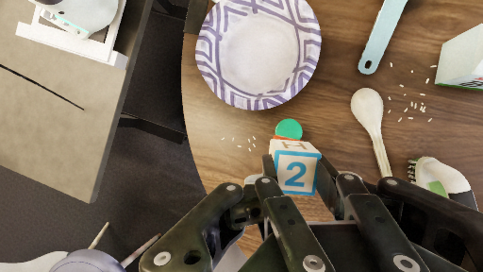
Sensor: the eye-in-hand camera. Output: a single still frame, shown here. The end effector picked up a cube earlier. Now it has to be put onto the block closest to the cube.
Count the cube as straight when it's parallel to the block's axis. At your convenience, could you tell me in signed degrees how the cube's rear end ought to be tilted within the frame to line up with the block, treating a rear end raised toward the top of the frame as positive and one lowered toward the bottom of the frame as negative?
+12.1°
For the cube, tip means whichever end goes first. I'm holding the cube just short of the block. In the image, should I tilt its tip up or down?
Down
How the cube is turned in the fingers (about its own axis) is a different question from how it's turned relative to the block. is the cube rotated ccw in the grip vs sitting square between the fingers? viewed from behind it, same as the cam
no
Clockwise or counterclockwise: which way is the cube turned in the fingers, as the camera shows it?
clockwise
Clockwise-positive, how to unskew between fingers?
-6.9°
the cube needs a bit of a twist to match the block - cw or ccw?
cw
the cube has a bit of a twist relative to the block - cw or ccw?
ccw
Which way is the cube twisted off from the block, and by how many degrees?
Counterclockwise, 7.7°
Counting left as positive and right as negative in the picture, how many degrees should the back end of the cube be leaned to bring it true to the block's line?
8.2°
